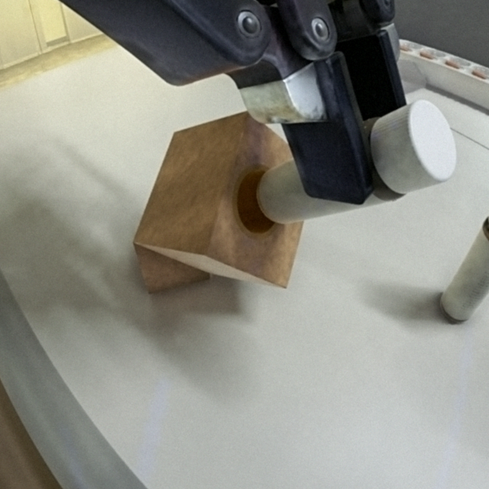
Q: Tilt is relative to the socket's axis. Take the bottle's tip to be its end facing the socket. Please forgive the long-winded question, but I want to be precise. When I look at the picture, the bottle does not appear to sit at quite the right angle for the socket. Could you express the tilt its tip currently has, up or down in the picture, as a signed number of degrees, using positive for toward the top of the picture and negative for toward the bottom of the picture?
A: -8°
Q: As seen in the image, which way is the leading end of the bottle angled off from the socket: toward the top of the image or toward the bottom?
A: bottom
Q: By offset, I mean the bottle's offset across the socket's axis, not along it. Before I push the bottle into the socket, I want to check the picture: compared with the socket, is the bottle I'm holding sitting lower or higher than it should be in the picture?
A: higher
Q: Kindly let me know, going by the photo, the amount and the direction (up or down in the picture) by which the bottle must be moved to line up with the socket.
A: Down, 2.3 mm
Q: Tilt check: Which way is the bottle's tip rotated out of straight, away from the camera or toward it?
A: The tip is rotated 20° away from the camera.
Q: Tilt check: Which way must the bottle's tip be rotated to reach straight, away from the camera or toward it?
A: The tip must be rotated 20° toward the camera.
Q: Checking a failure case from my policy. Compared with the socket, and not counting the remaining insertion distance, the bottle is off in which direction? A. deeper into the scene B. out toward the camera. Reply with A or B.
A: A
